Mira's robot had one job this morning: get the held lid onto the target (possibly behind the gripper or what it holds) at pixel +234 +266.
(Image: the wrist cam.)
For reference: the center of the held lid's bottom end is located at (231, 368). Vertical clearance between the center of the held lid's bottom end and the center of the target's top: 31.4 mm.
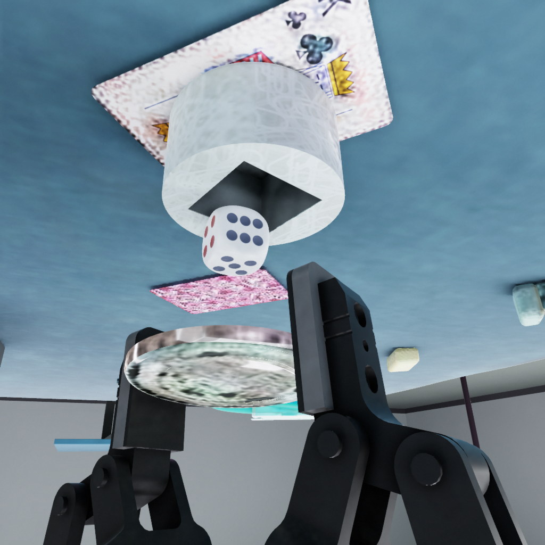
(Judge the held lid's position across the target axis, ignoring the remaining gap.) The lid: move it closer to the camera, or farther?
Closer
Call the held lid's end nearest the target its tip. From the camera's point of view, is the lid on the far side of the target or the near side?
The far side
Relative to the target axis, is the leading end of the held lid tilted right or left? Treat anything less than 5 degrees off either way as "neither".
neither
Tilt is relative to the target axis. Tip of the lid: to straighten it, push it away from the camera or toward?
Toward
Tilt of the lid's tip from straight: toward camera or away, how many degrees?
Away, 8°
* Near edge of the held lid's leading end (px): (233, 325)
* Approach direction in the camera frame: [-0.02, -0.91, 0.41]
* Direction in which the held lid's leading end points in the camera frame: [-0.01, -0.84, 0.53]
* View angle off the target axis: 65 degrees
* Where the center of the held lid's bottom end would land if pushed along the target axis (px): (233, 271)
